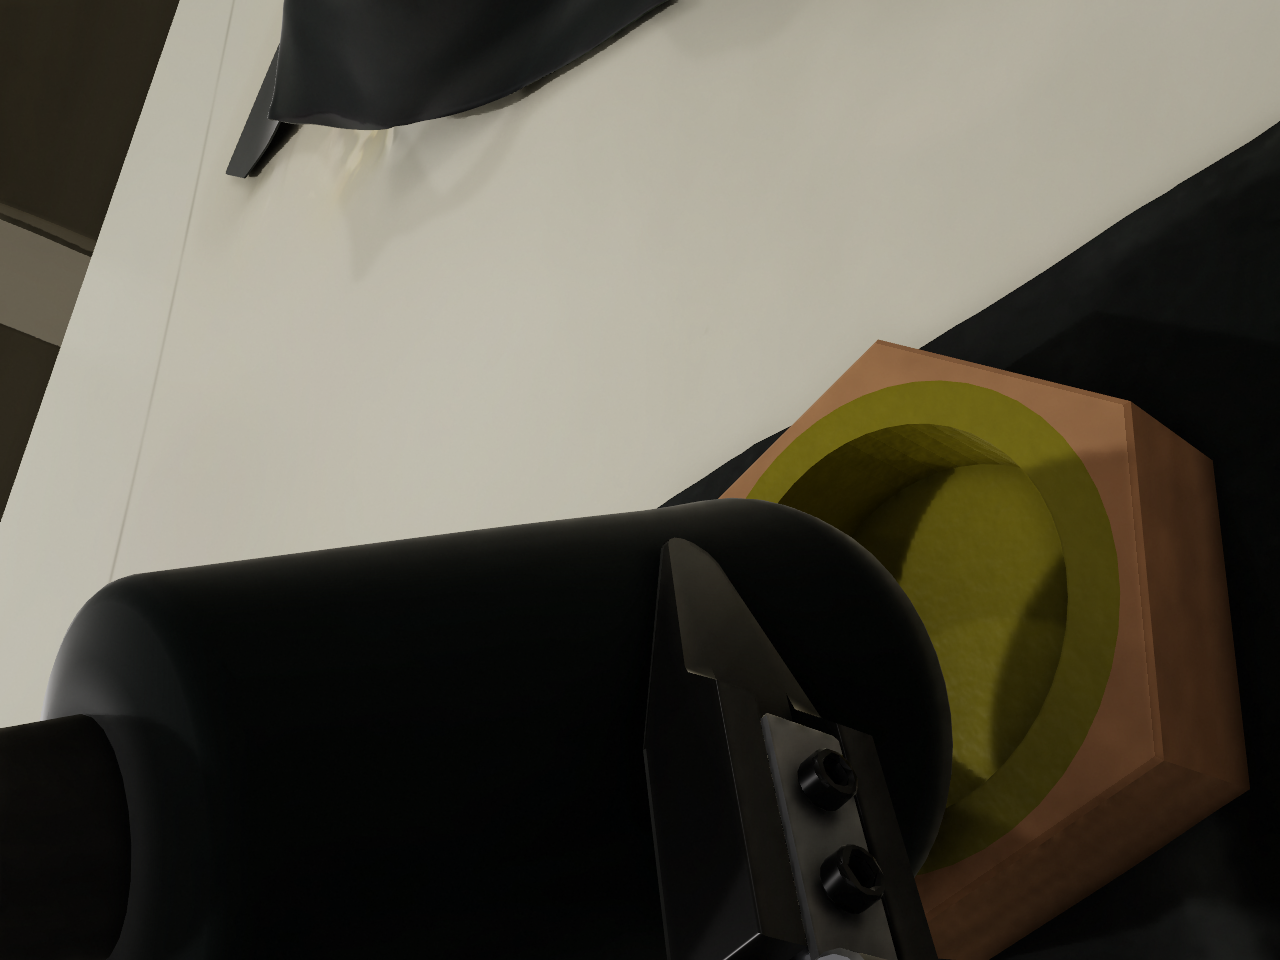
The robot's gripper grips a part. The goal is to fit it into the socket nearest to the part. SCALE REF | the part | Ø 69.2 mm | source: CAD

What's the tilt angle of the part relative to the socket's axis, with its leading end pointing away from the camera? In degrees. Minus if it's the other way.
6
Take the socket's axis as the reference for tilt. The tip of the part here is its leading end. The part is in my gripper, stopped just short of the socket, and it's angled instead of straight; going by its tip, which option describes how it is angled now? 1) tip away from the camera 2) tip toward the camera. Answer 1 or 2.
1
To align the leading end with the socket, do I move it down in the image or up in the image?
up
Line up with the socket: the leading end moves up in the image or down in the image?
up
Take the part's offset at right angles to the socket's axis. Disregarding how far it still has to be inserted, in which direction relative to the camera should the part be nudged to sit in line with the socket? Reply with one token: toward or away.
away
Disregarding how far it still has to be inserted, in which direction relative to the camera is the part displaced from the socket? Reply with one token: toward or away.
toward
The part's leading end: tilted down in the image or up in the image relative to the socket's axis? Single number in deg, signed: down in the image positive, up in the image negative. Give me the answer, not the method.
-15
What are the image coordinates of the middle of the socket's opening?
[877, 615]
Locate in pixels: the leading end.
[776, 716]
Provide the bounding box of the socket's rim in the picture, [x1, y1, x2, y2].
[728, 424, 1066, 825]
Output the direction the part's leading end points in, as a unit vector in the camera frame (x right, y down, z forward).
[0.72, 0.03, 0.70]
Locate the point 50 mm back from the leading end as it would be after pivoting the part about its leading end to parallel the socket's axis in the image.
[529, 650]
